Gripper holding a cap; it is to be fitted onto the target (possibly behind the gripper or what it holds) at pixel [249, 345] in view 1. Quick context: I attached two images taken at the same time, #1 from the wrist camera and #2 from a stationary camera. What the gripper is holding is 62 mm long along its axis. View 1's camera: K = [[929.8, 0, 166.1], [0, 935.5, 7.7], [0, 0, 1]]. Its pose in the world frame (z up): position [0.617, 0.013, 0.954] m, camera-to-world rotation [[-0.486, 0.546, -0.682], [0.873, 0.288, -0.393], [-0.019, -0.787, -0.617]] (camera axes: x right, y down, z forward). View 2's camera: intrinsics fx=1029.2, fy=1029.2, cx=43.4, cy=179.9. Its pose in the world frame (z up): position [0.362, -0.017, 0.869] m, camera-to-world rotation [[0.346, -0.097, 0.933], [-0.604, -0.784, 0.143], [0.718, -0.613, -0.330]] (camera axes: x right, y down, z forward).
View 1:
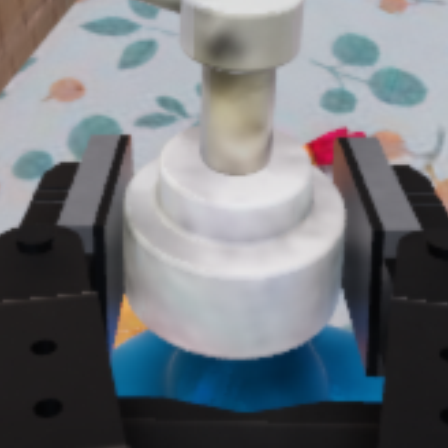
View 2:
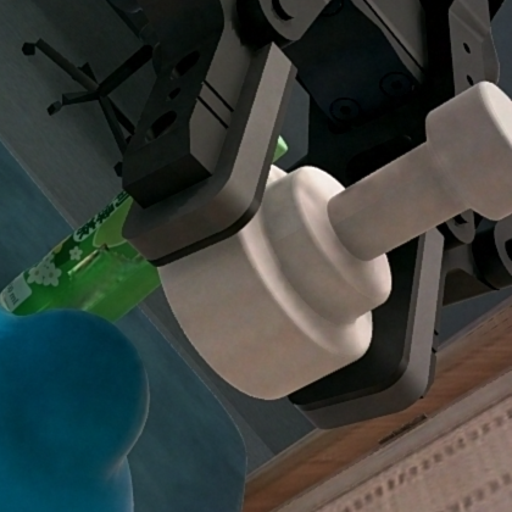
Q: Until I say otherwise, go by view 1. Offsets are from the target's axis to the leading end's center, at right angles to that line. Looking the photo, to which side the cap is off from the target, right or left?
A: Left
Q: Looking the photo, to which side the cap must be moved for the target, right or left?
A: Right
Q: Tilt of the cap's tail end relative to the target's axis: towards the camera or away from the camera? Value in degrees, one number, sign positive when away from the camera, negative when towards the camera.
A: 14
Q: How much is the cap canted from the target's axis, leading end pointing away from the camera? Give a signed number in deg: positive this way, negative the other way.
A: -14
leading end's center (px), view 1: x=230, y=281
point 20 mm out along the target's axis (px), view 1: x=254, y=277
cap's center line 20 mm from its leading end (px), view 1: x=234, y=180
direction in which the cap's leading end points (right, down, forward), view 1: [-0.01, 0.91, 0.41]
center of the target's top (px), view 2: x=126, y=346
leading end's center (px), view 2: x=225, y=299
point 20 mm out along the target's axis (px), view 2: x=216, y=278
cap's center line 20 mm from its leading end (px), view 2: x=324, y=243
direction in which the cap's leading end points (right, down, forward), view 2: [-0.68, 0.50, 0.54]
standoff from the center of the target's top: 19 mm
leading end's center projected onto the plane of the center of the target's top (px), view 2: x=141, y=361
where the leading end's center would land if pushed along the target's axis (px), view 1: x=228, y=344
